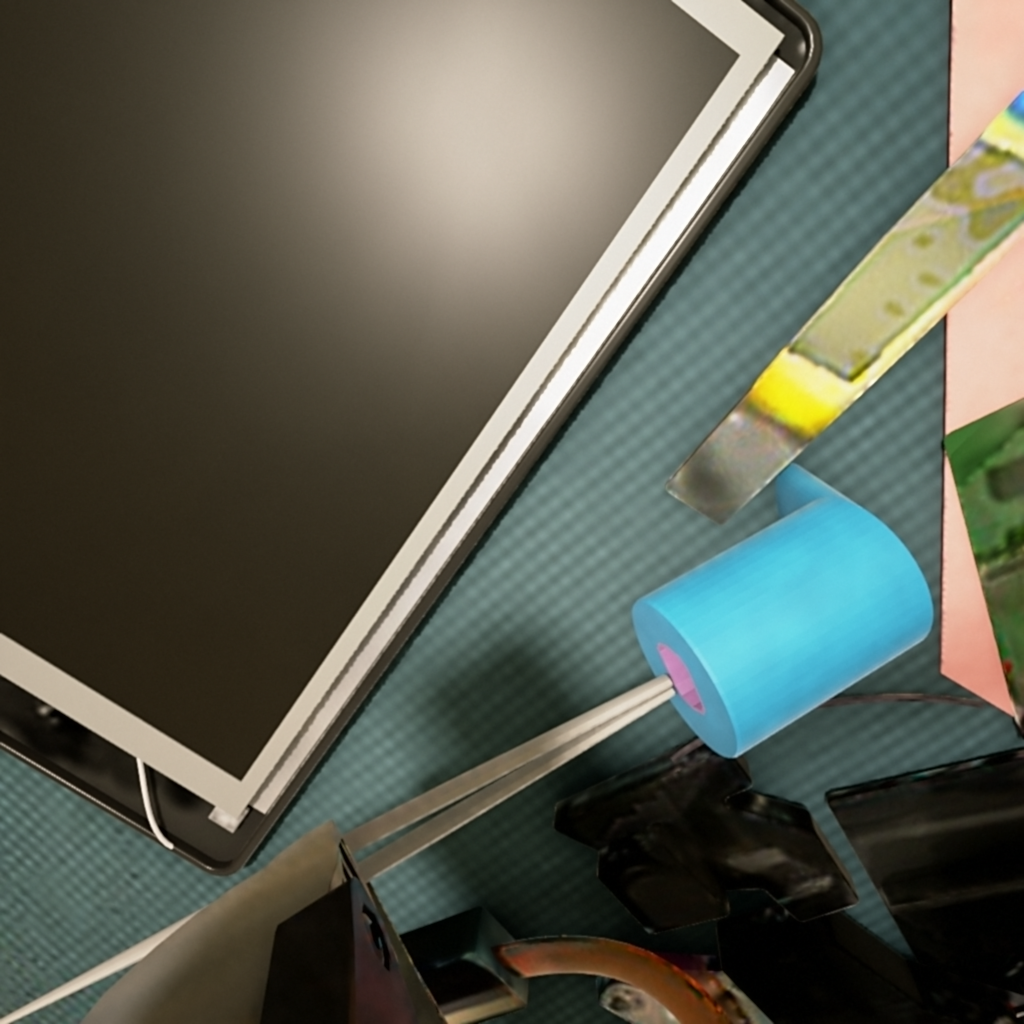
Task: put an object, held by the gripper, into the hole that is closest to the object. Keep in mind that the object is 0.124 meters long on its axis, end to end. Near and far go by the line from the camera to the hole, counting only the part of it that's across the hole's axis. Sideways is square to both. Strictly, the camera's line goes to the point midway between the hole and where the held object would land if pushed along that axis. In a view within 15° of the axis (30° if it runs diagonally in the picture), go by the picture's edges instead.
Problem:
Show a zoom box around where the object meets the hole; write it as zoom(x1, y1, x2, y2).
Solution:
zoom(490, 560, 720, 790)
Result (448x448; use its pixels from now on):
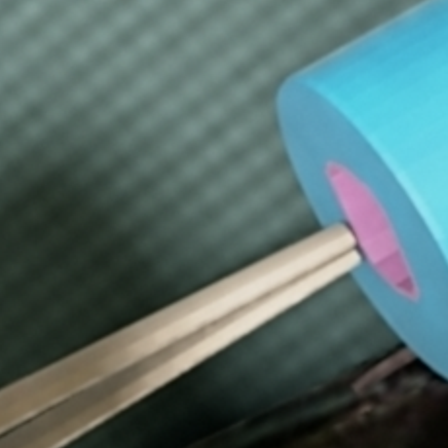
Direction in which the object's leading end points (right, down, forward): [0.89, -0.43, 0.18]
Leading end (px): [350, 241]
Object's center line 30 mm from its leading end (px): [42, 413]
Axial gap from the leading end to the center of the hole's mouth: 0.8 mm

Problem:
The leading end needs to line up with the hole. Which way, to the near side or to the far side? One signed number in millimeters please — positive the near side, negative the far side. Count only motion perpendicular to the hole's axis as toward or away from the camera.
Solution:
4.8
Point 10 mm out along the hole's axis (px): [269, 290]
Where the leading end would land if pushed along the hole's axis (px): [358, 237]
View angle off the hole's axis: 74 degrees
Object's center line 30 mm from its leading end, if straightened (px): [46, 421]
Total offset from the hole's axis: 4.8 mm
